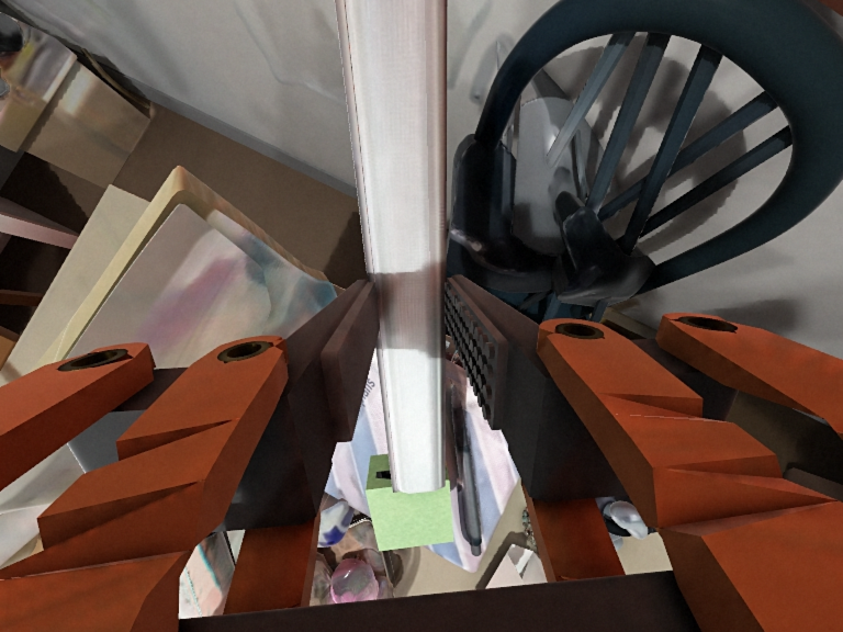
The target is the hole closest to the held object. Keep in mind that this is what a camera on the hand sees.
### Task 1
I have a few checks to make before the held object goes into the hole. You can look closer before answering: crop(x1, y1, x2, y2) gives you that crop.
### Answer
crop(280, 340, 540, 600)
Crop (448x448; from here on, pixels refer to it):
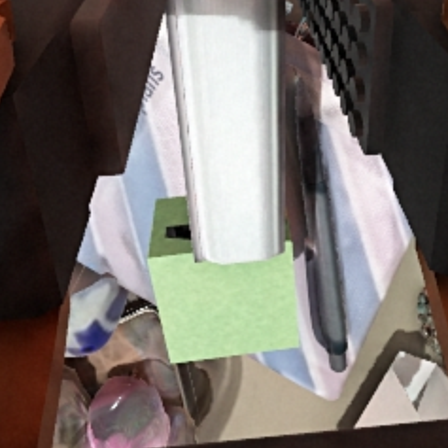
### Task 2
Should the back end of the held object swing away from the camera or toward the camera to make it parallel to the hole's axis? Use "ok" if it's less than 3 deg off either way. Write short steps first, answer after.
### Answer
If it were straight, the held object would be seen about 37° from end-on
It's seen about 33° from end-on
Its back end leans 37 - 33 = 4° toward the camera, so its leading end points away from the camera
Answer: away
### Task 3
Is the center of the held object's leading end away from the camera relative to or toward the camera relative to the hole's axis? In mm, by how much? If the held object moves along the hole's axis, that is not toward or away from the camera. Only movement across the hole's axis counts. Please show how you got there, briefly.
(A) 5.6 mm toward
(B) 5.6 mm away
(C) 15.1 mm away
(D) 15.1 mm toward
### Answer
Leading end at (240, 258), hole at (218, 228)
Gap along the axis ≈ 3.0 mm
Pushed straight in, it lands at (240, 264)
Its miss has a component of 39.3 px toward the camera
Scale that way ≈ 2.6 px/mm
Offset = 39.3 / 2.6 = 15.1 mm
Answer: D
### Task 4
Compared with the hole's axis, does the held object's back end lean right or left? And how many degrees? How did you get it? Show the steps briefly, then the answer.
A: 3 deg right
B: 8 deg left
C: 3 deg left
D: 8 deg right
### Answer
Leading end at (240, 258)
50 mm back along its center line: (233, 147)
If it were straight, that would be at (224, 141)
The difference has a component of 7.6 px right
At about 3.36 px/mm, that's 7.6 / 3.36 = 2.3 mm
Its back end leans asin(2.3 / 50) = 3° that way, so its leading end points left
Answer: A
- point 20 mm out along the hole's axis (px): (212, 188)
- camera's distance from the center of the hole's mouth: 19.6 cm
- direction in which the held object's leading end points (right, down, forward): [0.03, 0.92, 0.40]
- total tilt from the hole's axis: 4 deg
